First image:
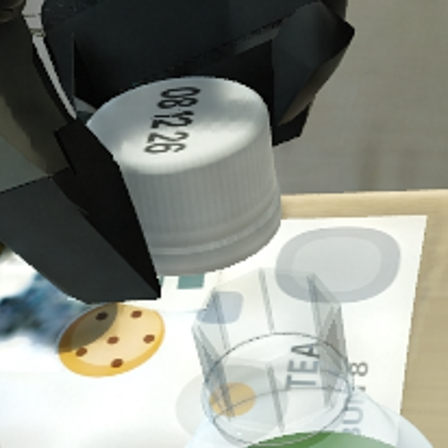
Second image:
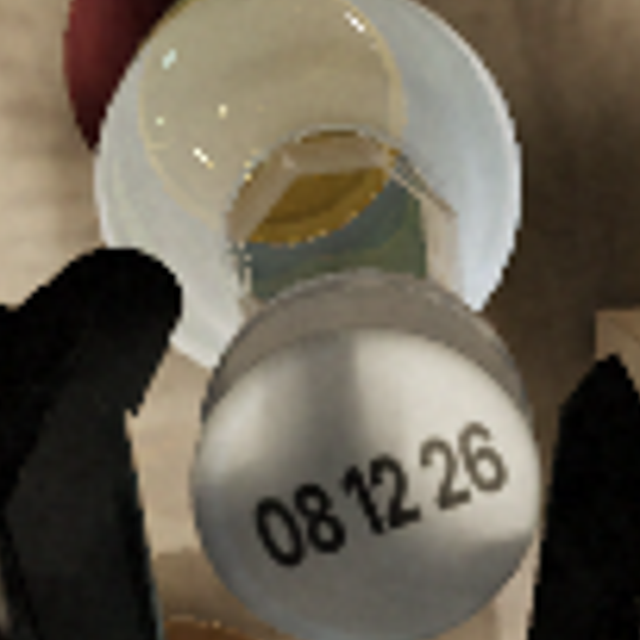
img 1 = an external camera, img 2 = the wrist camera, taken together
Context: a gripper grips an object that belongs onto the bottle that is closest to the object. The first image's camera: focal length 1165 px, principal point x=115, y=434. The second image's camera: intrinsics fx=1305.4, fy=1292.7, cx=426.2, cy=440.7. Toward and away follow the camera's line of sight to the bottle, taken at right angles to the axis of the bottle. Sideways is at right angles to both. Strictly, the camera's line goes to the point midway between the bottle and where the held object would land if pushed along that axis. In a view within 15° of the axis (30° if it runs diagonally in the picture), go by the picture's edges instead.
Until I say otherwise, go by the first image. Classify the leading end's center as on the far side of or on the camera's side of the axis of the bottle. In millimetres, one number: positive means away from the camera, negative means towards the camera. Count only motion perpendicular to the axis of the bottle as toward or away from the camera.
6.9
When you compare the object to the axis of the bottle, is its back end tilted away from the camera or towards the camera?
Away
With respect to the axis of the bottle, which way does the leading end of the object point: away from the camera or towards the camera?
Towards
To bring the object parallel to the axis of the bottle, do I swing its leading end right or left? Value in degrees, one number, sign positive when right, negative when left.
4
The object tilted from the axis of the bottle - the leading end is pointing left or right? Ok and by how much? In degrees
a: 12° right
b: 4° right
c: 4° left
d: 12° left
c
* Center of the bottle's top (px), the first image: x=264, y=315
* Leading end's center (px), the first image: x=189, y=226
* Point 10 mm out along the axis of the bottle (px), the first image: x=256, y=272
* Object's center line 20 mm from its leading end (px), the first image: x=174, y=121
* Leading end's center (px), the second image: x=366, y=424
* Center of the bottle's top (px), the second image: x=350, y=272
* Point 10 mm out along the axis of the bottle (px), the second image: x=361, y=292
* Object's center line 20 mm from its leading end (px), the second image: x=367, y=496
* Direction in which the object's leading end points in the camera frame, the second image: [-0.04, -0.32, 0.94]
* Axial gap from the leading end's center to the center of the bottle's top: 17.7 mm
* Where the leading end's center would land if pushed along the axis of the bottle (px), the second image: x=348, y=374
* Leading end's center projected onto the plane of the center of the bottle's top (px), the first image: x=207, y=302
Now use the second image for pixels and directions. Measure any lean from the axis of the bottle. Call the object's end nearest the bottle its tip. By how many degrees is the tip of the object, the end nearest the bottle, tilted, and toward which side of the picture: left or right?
6° to the right
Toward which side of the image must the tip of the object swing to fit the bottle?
Left
